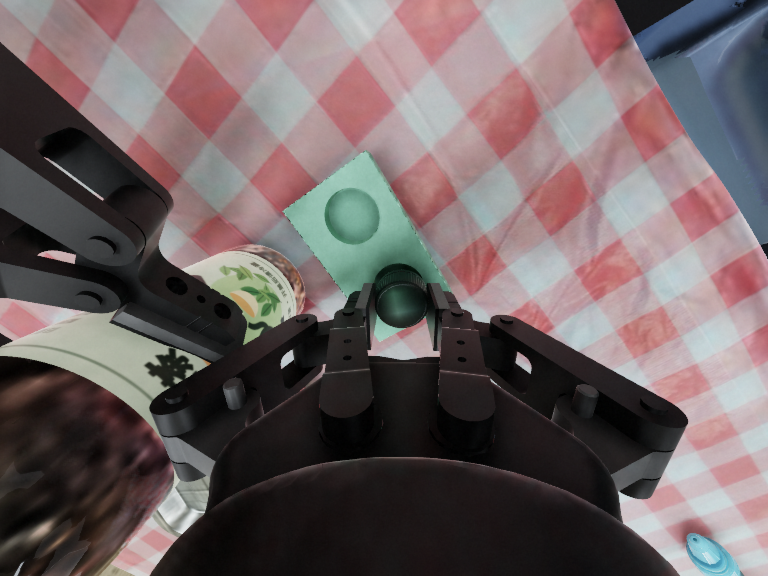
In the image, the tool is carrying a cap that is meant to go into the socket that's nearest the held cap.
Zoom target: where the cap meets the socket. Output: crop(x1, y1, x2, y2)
crop(360, 240, 460, 340)
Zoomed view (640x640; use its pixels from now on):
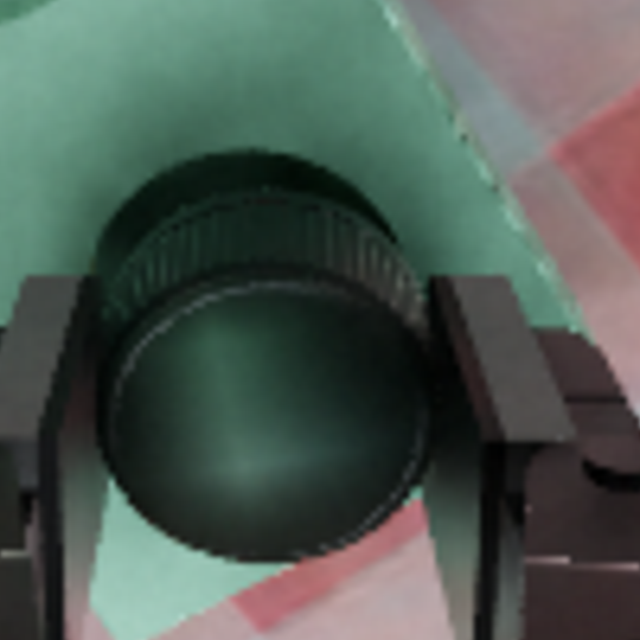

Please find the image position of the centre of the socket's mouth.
x=247, y=305

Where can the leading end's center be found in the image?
x=265, y=336

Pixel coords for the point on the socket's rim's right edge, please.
x=410, y=304

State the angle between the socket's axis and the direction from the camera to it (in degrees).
22

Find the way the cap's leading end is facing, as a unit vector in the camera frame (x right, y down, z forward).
[0.05, -0.43, 0.90]

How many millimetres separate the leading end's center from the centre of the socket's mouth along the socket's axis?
3.0 mm

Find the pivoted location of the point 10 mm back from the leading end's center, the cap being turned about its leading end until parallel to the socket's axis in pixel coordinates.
x=265, y=381

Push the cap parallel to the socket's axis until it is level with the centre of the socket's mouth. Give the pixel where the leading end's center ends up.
x=264, y=323

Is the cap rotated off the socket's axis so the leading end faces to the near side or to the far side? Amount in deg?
3° to the near side

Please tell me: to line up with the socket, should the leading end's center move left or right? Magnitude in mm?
1.7 mm left

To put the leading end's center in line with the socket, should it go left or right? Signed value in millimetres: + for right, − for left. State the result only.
-1.7

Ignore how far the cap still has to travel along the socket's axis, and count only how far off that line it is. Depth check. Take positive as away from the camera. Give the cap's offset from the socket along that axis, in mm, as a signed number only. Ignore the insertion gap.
+1.9

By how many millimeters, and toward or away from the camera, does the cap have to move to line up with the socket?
1.9 mm toward the camera.
